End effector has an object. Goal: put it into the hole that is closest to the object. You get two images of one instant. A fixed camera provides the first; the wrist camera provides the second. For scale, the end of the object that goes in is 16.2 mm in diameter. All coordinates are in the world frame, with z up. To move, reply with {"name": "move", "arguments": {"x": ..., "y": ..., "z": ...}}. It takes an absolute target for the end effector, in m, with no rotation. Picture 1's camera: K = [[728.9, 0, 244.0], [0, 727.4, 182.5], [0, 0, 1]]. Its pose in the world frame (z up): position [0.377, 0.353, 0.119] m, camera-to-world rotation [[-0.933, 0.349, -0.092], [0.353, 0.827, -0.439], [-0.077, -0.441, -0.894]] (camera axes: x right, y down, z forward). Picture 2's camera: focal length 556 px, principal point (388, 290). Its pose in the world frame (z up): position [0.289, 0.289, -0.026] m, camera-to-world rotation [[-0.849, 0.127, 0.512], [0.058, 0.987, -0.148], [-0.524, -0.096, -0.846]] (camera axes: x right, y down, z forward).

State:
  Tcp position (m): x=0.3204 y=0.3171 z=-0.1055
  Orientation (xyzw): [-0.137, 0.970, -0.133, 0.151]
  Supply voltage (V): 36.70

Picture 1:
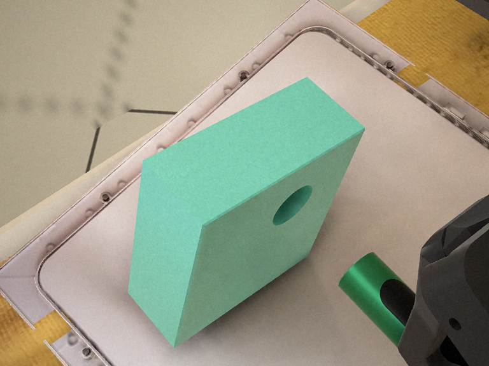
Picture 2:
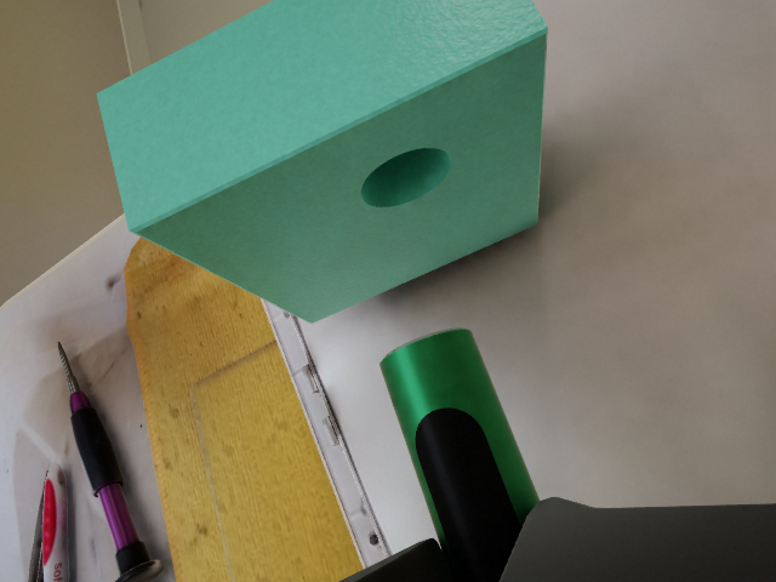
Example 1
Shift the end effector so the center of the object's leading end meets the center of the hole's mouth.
{"name": "move", "arguments": {"x": 0.3284, "y": 0.2834, "z": -0.1180}}
